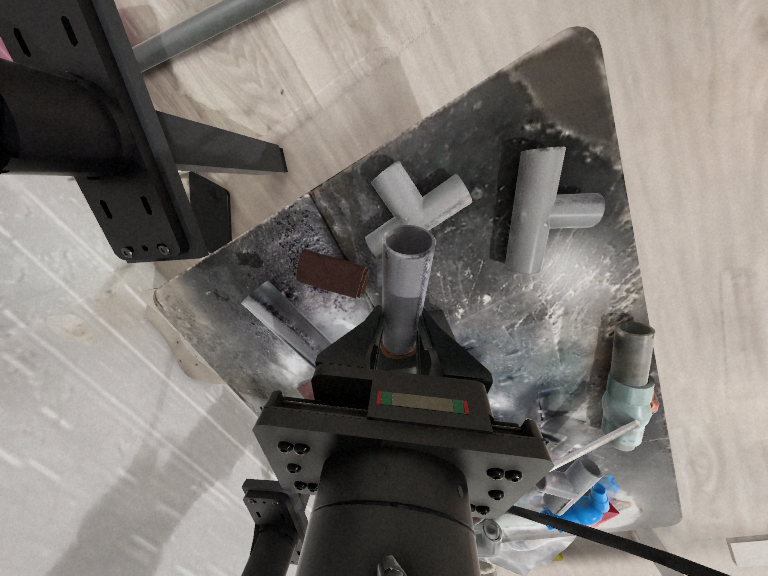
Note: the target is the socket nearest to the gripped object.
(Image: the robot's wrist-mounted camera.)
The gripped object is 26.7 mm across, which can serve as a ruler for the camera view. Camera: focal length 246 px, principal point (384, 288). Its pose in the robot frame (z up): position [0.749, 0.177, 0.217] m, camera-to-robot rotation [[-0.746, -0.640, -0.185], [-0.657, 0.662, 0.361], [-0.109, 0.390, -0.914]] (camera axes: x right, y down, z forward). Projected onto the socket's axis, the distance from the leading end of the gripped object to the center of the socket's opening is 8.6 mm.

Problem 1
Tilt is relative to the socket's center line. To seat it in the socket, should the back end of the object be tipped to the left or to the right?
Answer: left

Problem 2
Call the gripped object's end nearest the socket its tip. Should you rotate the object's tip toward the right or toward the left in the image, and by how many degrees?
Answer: Toward the right, 9°

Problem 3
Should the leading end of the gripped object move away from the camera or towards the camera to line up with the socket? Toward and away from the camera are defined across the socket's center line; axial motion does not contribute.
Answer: away

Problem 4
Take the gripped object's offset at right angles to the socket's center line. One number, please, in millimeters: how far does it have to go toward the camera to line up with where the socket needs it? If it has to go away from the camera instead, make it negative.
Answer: -4.7 mm

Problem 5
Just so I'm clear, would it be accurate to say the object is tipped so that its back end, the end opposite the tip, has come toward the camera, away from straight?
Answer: Yes

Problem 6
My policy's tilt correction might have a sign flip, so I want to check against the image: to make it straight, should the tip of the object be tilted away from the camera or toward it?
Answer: The tip should be tilted toward the camera.

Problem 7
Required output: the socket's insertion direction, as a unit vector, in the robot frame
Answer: [-0.80, 0.60, 0.00]

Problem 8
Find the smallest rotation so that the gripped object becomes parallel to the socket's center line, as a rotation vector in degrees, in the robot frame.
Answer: [15, 20, 14]

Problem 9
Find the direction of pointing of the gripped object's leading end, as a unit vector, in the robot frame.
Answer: [-0.56, 0.71, -0.41]
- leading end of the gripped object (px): (399, 339)
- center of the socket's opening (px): (401, 344)
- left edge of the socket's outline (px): (384, 348)
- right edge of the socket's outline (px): (418, 341)
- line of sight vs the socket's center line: 55 degrees
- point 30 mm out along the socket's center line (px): (394, 313)
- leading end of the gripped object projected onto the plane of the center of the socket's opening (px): (401, 348)
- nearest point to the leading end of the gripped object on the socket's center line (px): (399, 336)
